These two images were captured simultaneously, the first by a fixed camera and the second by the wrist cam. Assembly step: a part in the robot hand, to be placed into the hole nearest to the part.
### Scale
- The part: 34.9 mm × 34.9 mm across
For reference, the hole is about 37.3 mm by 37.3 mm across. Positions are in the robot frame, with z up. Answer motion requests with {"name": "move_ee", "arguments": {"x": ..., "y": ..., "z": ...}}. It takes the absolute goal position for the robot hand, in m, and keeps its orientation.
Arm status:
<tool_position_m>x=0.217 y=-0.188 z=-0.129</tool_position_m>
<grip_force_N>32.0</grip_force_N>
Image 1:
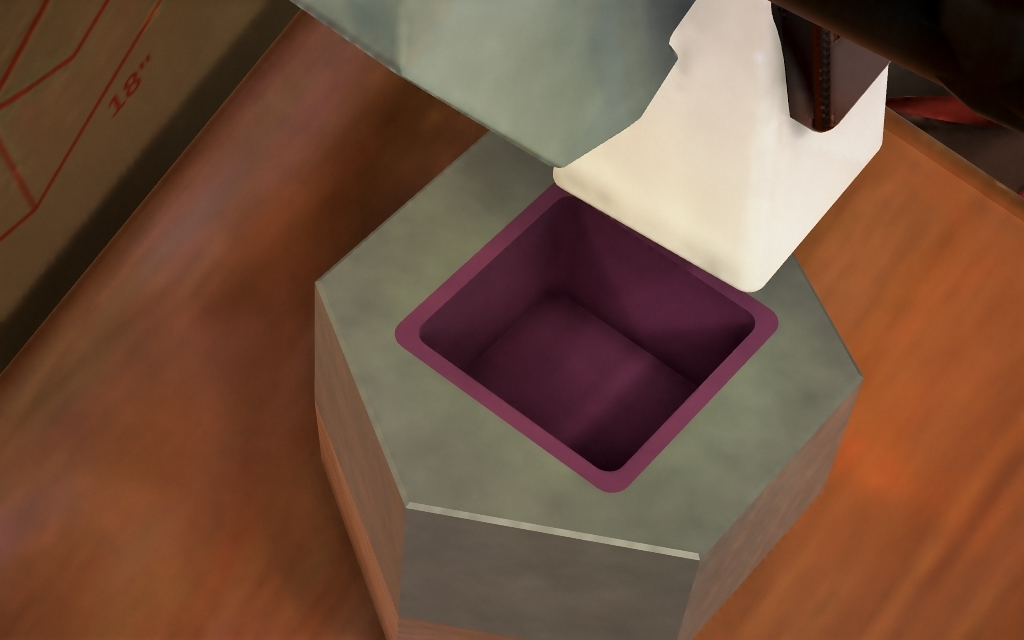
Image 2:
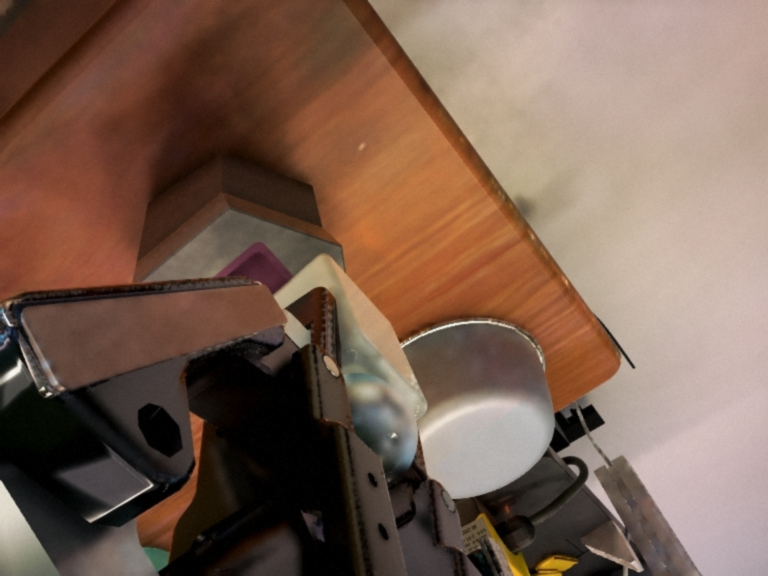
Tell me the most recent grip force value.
32.0 N

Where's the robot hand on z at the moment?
-0.129 m
